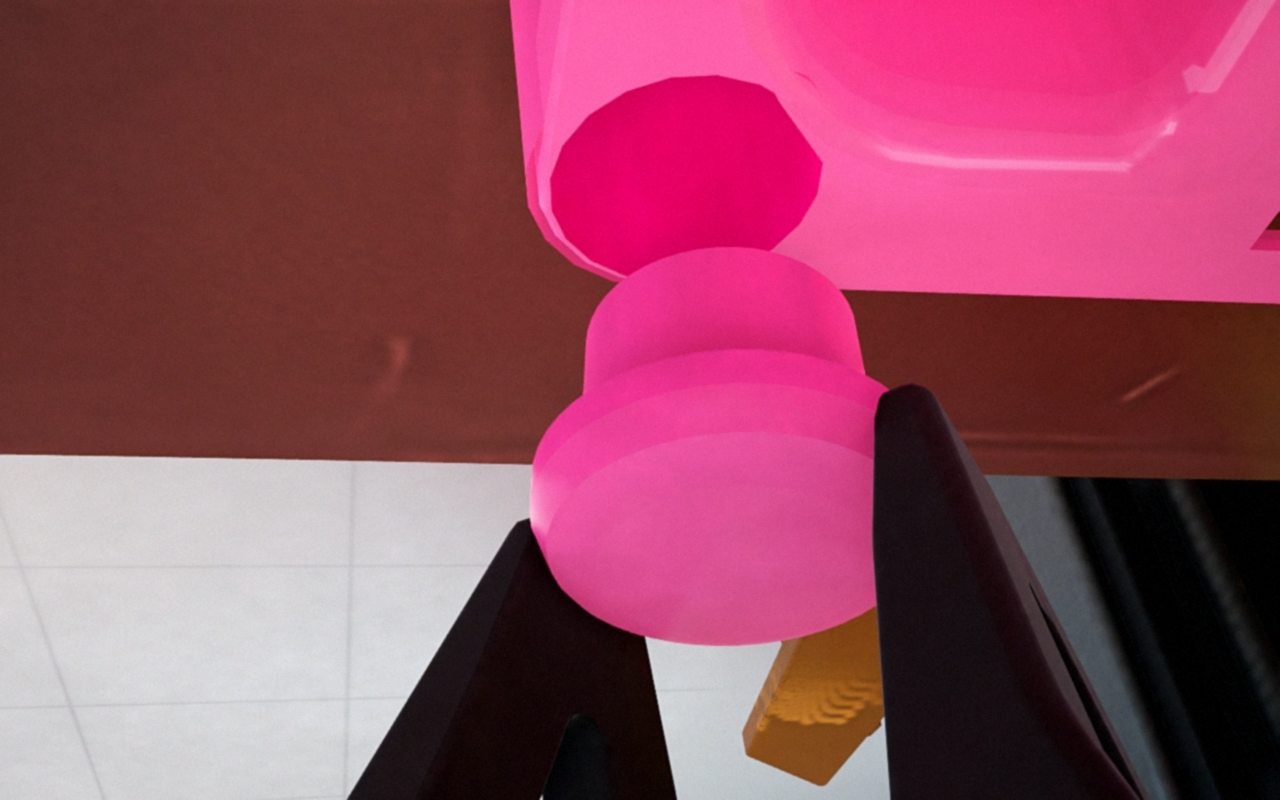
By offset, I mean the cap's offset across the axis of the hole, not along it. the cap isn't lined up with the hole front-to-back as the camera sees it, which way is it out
back, away from the camera

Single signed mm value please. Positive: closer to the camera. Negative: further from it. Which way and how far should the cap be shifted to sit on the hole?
3

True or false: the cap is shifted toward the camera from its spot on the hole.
False

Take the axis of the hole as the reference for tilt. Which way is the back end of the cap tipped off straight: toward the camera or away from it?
The back end is tipped toward the camera.

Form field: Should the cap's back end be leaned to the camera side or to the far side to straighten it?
The back end should be leaned 4° to the far side.

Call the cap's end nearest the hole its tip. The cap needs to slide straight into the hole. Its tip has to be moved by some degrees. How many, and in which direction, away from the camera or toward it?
4 degrees, toward the camera.

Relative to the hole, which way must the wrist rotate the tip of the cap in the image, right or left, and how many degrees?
Left, 5 degrees

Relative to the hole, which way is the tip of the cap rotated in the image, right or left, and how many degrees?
Right, 5 degrees
